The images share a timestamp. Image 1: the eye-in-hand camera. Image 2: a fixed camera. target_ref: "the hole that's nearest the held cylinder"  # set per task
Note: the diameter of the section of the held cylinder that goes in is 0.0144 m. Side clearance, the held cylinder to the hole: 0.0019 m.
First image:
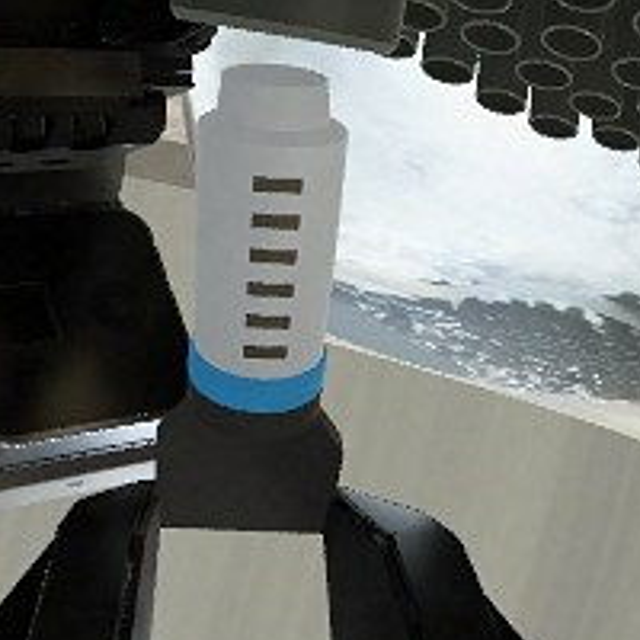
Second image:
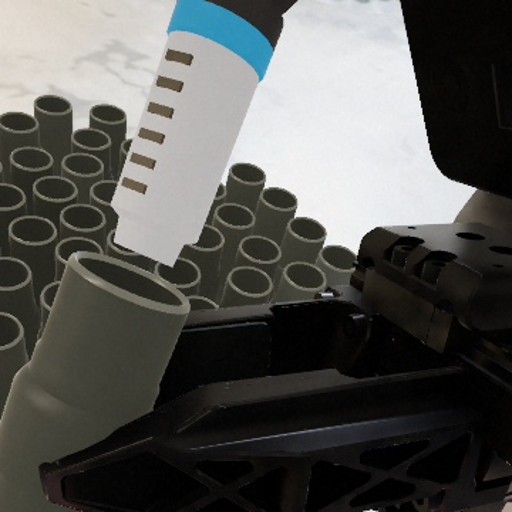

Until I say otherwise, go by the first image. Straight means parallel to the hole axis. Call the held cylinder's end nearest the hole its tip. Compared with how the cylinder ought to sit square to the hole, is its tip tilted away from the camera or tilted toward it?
Toward it
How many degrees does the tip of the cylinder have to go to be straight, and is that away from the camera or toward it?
8°, away from the camera
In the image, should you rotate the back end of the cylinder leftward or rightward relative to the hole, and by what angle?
Leftward, 5°
